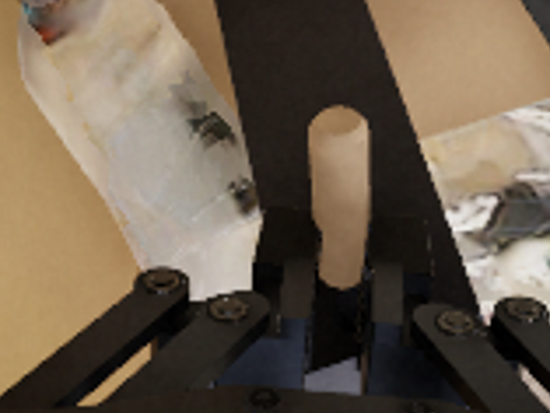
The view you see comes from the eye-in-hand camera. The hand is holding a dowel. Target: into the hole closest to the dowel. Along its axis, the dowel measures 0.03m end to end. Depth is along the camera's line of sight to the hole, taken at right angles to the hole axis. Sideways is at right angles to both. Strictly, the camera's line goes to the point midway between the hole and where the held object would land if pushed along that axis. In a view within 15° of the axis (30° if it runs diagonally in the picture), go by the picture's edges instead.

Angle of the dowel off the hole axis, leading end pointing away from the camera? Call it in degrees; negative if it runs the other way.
-1
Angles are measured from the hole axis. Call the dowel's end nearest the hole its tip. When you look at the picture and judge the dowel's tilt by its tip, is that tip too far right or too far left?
The tip is too far left.
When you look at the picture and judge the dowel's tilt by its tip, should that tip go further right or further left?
The tip should go further right.
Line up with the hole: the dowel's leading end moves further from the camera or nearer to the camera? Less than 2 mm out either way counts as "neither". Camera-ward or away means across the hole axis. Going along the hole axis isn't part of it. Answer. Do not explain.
neither
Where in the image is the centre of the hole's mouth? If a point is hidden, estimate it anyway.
(358,308)
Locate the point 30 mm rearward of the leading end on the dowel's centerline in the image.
(338,120)
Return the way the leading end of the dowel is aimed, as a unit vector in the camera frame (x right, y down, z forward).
[-0.02, 0.69, 0.72]
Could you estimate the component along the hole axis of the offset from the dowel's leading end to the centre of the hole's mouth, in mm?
9.0 mm
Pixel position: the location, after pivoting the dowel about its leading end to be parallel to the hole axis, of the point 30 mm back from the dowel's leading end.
(280,144)
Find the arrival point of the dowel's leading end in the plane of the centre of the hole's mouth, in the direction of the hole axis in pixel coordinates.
(358,306)
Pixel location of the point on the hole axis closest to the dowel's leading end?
(342,276)
